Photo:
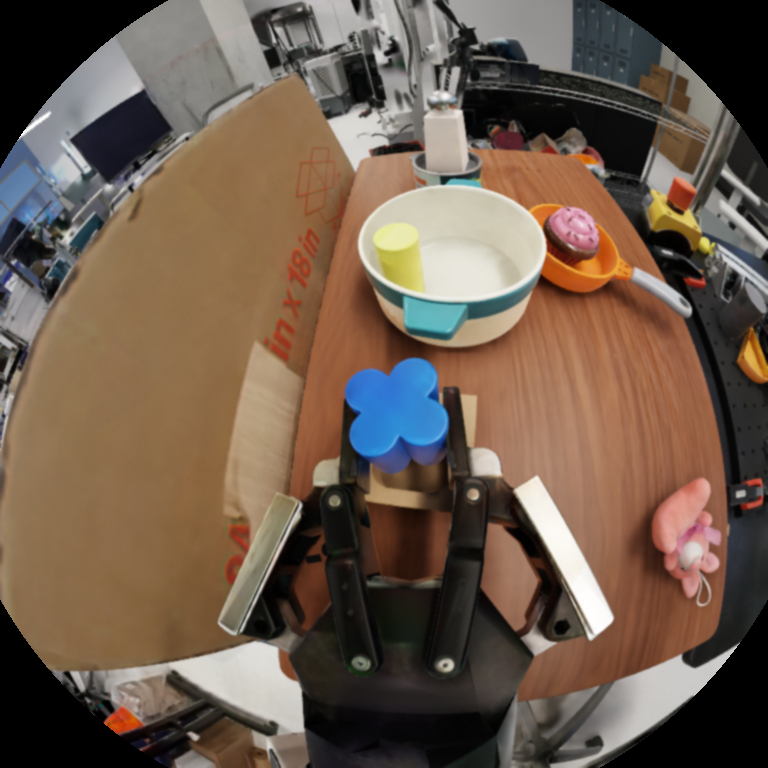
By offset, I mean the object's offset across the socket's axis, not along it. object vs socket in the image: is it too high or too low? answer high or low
high

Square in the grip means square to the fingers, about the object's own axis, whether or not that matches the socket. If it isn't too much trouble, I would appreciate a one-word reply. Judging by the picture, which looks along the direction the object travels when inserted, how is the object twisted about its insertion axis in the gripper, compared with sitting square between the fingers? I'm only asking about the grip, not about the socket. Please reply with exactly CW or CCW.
CCW

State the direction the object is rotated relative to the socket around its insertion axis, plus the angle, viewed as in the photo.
counterclockwise, 19°

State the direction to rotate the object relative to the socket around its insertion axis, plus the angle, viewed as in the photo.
clockwise, 19°

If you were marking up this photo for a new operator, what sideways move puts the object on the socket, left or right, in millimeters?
Right, 2.5 mm

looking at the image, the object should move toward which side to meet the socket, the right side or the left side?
the right side

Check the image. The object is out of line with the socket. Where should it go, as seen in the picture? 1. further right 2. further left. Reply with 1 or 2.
1
